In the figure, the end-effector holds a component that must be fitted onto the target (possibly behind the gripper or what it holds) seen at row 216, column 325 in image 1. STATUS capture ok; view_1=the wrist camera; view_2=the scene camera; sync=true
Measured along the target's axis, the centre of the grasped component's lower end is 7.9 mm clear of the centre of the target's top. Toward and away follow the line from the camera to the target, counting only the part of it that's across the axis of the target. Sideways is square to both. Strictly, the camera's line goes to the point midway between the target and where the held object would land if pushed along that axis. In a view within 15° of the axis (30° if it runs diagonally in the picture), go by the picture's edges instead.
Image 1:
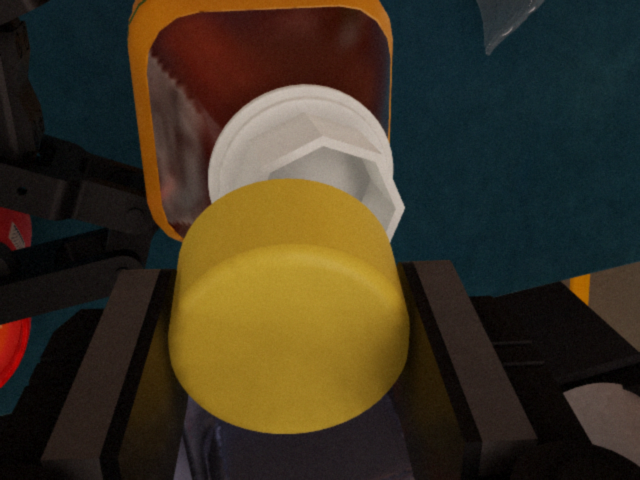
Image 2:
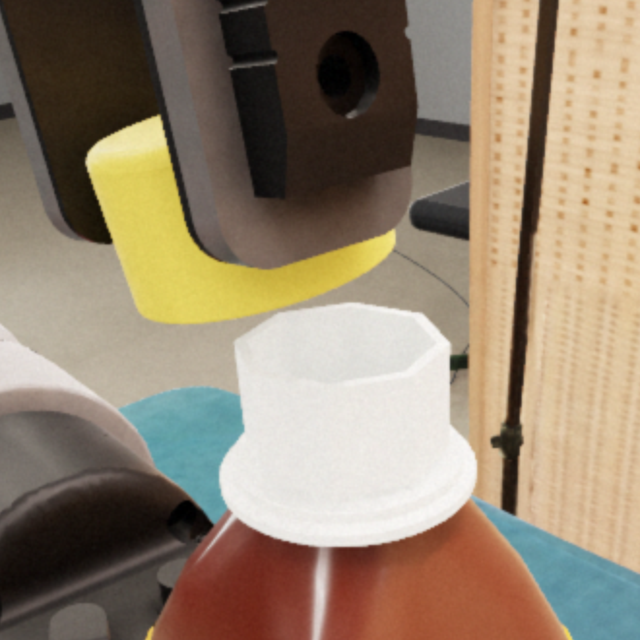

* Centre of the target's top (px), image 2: (341, 341)
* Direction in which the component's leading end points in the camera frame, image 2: [0.22, 0.82, 0.53]
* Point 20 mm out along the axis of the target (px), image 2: (331, 165)

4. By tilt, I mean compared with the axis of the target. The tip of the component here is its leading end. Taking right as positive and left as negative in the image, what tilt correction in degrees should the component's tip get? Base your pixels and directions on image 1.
-11°

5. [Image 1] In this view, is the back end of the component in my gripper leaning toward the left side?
Yes
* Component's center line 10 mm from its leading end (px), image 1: (289, 316)
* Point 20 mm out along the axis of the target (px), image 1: (359, 276)
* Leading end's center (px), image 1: (286, 272)

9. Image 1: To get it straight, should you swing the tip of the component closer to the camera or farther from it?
farther

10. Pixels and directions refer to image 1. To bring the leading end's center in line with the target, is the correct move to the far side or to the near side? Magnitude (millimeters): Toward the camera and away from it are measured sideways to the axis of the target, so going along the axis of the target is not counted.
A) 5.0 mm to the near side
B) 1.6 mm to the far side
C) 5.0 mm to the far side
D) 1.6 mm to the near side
D

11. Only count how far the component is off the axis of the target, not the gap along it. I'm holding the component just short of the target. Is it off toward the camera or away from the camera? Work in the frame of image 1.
It's off away from the camera.
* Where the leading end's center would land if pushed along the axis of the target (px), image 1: (277, 249)

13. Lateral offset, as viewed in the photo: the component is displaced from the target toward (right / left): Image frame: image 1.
Left

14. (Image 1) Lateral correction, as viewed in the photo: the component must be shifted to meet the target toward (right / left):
Right
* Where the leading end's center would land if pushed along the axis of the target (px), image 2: (272, 334)
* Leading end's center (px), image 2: (266, 270)
